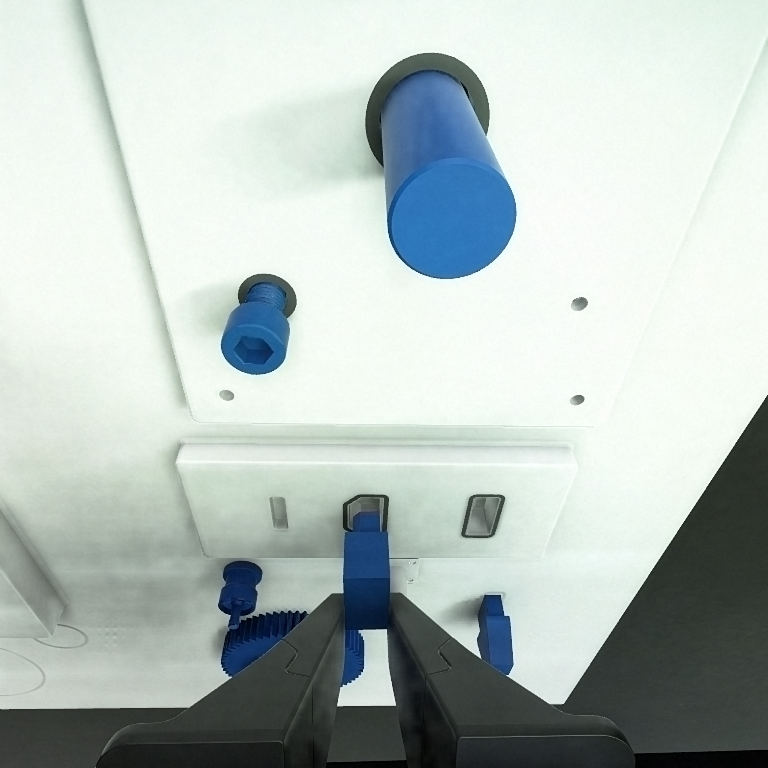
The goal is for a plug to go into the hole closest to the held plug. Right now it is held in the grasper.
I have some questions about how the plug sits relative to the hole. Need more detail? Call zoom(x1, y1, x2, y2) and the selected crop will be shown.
zoom(250, 410, 460, 620)
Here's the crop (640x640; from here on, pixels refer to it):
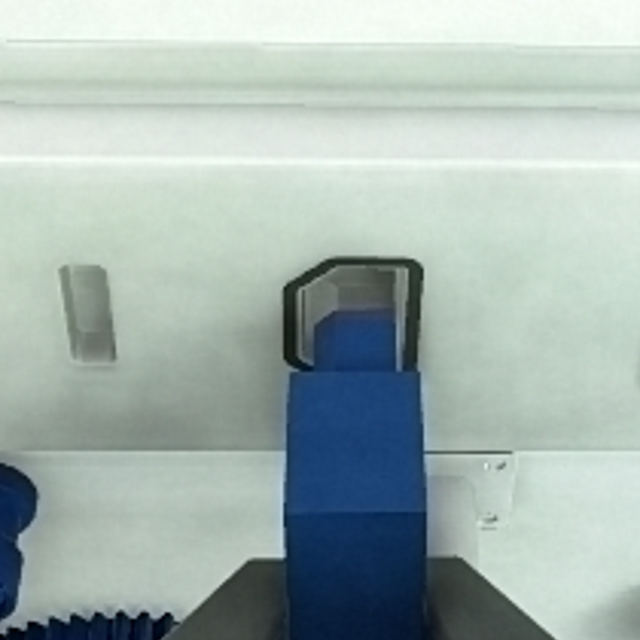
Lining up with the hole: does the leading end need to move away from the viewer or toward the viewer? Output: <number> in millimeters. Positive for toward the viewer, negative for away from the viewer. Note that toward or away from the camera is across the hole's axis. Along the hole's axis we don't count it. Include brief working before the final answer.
Leading end at (354, 370), hole at (354, 326)
Gap along the axis ≈ 6.4 mm
Pushed straight in, it lands at (354, 316)
Its miss has a component of 10.0 px toward the viewer
Scale that way ≈ 5.79 px/mm
Offset = 10.0 / 5.79 = 1.7 mm
So: -1.7
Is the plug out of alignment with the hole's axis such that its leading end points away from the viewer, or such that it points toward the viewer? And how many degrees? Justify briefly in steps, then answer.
If it were straight, the plug would be seen about 56° from end-on
It's seen about 46° from end-on
Its back end leans 56 - 46 = 10° toward the viewer, so its leading end points away from the viewer
So: away, 10°
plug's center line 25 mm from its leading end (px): (355, 582)
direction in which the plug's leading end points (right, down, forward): [-0.03, -0.52, 0.85]
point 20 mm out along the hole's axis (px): (353, 503)
